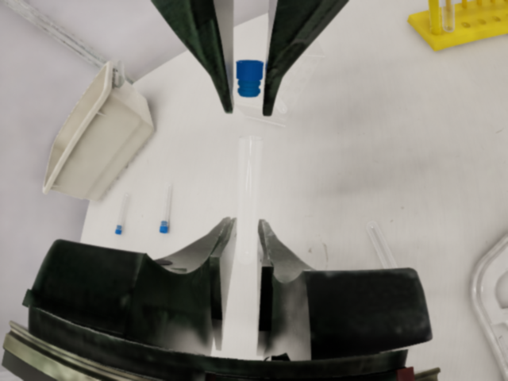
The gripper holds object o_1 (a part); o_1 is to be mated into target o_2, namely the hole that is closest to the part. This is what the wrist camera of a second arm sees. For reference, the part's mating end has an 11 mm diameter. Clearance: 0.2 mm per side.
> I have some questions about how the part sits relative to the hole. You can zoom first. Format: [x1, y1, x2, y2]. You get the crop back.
[200, 50, 310, 160]
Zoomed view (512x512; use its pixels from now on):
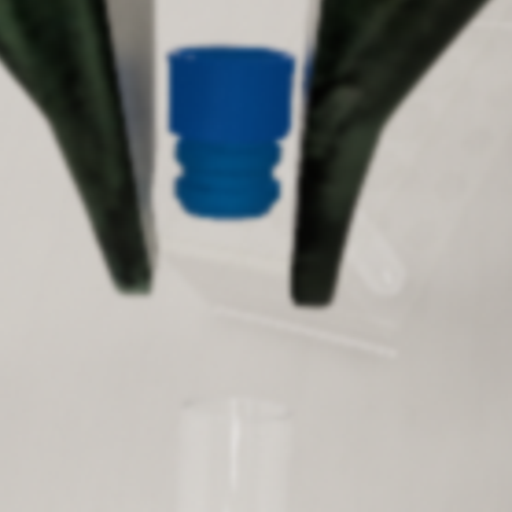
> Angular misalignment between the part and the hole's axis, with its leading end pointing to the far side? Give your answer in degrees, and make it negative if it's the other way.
14
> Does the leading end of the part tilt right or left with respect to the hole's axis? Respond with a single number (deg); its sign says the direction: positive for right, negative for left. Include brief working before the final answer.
Leading end at (226, 208)
10 mm back along its center line: (229, 116)
If it were straight, that would be at (230, 115)
The difference has a component of 1.1 px left
At about 9.78 px/mm, that's 1.1 / 9.78 = 0.1 mm
Its rear end leans asin(0.1 / 10) = 1° that way, so its leading end points right
Final answer: 1
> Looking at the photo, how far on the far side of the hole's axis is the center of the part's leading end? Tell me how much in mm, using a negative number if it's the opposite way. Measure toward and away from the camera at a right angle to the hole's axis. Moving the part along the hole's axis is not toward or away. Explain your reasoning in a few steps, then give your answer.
Leading end at (226, 208), hole at (236, 408)
Gap along the axis ≈ 21.3 mm
Pushed straight in, it lands at (217, 406)
Its miss has a component of 0.7 px to the far side
Scale that way ≈ 1.66 px/mm
Offset = 0.7 / 1.66 = 0.4 mm
Final answer: 0.4
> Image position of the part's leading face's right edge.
(278, 210)
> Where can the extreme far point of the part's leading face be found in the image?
(227, 196)
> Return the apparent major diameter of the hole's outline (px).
105
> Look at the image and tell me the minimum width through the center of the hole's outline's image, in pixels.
19
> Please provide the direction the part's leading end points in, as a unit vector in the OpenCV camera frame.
[-0.04, 0.81, 0.59]
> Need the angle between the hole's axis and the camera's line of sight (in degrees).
80
